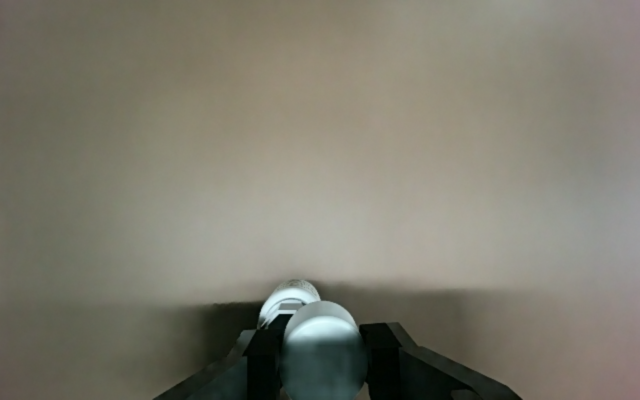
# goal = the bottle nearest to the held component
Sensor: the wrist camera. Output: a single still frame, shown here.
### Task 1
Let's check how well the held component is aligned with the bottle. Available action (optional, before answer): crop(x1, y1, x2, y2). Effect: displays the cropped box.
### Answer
crop(240, 210, 430, 400)
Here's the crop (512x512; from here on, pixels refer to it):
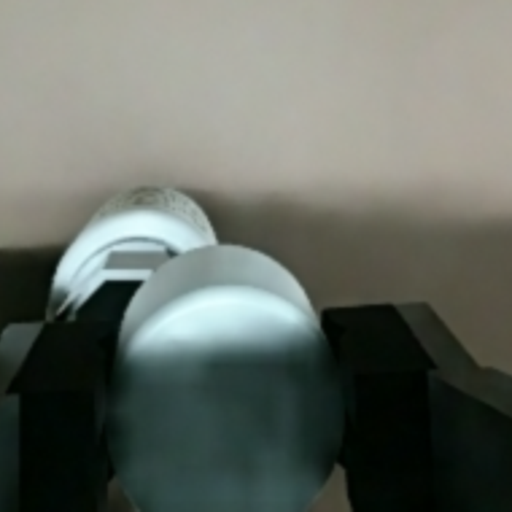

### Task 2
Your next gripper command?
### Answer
Swing the held component's tail end 9 degrees to the near side, pivoting on its leading end. Move the held component 13 mm left and 2 mm to the far side. Then slide it straight on.
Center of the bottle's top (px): [128, 352]
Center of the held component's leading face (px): [219, 348]
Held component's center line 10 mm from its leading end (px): [224, 395]
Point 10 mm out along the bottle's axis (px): [121, 386]
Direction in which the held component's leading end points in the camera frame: [-0.06, 0.09, 0.99]
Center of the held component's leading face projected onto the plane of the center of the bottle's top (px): [218, 339]
